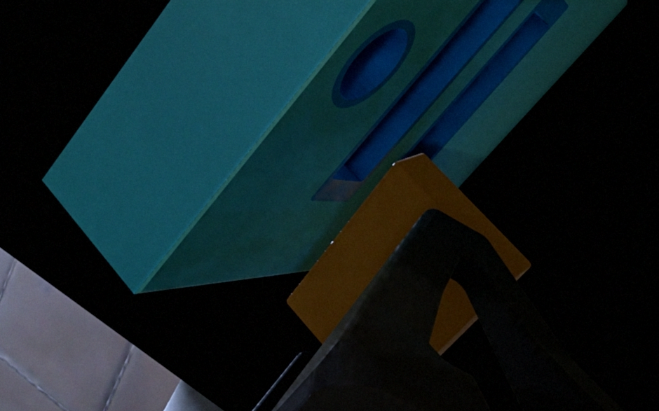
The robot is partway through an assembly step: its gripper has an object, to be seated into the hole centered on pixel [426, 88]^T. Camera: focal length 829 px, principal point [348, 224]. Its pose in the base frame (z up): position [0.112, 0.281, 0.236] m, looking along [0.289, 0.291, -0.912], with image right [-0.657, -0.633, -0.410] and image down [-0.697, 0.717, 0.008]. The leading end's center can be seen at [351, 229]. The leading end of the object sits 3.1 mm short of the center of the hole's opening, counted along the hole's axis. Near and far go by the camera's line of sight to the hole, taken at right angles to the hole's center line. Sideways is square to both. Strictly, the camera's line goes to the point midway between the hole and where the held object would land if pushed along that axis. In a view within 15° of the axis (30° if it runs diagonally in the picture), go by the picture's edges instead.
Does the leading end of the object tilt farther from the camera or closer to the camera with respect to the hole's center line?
closer
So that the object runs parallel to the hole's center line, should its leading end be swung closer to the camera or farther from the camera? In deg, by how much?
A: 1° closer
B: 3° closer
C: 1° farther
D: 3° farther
D
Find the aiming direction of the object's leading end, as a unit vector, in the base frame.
[1.00, -0.03, 0.04]
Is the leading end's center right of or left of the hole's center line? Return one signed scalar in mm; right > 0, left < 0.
-32.7
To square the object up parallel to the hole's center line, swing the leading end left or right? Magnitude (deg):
left, 1°
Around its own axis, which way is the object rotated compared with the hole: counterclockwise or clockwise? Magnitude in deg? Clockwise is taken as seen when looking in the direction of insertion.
counterclockwise, 16°
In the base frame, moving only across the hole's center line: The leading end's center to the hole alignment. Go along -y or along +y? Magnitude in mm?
-y, 36.9 mm
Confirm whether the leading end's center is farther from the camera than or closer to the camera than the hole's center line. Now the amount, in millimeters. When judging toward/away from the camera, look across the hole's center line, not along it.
farther, 22.8 mm
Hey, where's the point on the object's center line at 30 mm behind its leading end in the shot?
[440, 327]
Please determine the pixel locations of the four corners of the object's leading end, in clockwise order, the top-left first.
[394, 160], [424, 151], [315, 286], [283, 301]
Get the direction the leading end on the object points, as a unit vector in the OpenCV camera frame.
[-0.65, -0.72, 0.24]
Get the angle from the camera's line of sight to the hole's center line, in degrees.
70°
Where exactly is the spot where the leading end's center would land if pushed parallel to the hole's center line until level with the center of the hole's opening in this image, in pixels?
[342, 220]
